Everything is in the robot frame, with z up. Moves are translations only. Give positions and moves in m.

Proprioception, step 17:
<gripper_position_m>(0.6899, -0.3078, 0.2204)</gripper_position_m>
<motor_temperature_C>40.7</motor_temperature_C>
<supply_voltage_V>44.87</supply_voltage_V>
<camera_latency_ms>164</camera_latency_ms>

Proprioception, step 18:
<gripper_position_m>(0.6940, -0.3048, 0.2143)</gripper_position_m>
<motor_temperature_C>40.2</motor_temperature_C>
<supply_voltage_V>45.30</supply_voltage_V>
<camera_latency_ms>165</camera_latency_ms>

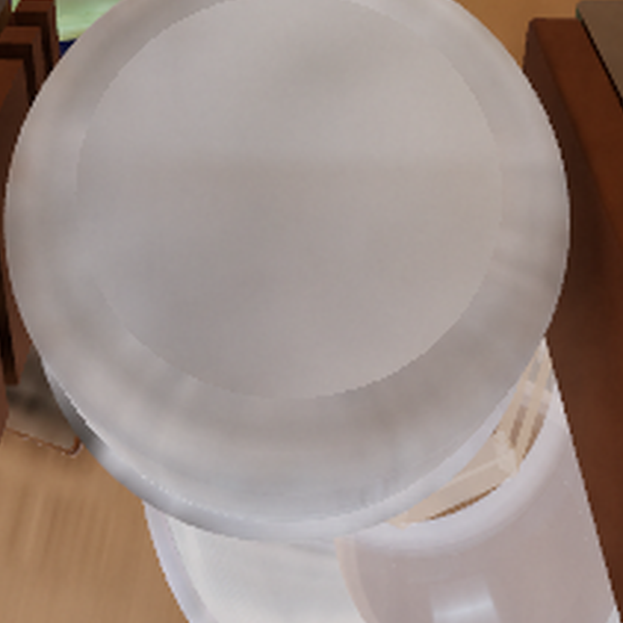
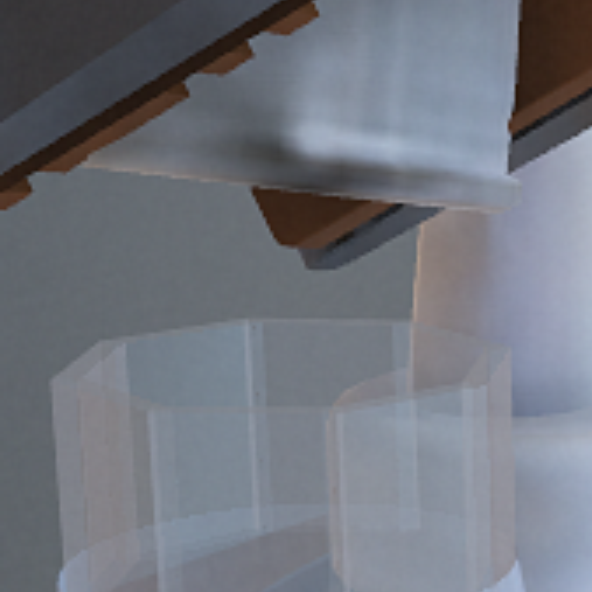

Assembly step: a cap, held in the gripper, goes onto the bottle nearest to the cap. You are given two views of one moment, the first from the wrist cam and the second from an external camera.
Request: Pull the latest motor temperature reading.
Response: 40.2 C
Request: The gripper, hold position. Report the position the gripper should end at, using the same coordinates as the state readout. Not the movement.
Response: (0.6940, -0.3048, 0.2143)
